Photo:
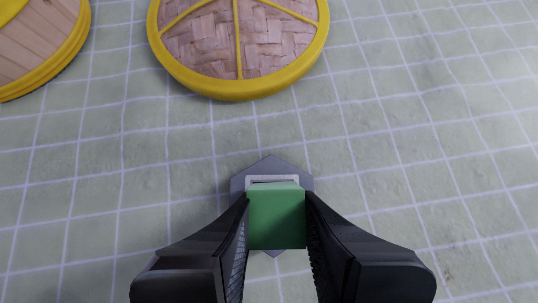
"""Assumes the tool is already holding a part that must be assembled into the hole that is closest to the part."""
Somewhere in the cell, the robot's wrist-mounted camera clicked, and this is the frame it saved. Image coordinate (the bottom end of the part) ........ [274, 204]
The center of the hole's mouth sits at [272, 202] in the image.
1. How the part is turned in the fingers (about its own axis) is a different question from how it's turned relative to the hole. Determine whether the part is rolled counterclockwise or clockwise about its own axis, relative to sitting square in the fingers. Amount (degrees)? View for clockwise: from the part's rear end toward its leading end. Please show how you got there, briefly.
Across its leading end, its midline runs from [252, 205] to [297, 203]
Square in the fingers, that would run from [252, 204] to [297, 204]
So it's rolled about 2° counterclockwise
Final answer: 2 degrees counterclockwise
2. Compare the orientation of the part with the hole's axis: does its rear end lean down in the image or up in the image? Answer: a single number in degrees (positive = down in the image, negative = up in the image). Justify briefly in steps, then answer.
Leading end at [274, 204]
30 mm back along its center line: [275, 216]
If it were straight, that would be at [276, 206]
The difference has a component of 10.6 px down in the image
At about 1.75 px/mm, that's 10.6 / 1.75 = 6.1 mm
Its rear end leans asin(6.1 / 30) = 12° that way, so its leading end points up in the image
Final answer: +12
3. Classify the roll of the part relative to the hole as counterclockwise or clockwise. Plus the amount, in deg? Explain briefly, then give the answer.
Across its leading end, its midline runs from [252, 205] to [297, 203]
Matched to the hole, that would run from [252, 204] to [297, 203]
So it's rolled about 2° counterclockwise
Final answer: 2 degrees counterclockwise
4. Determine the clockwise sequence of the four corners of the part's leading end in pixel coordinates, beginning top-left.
[251, 182], [296, 180], [298, 225], [253, 227]
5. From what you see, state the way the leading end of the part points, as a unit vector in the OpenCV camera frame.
[0.01, 0.05, 1.00]
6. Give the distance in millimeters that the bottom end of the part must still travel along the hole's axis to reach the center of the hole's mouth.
Hard to tell when looking along the axis: probably 2 to 18 mm. A look from the side would help.
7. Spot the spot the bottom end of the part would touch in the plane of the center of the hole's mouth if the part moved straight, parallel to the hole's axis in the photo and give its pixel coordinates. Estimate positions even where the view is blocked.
[274, 203]
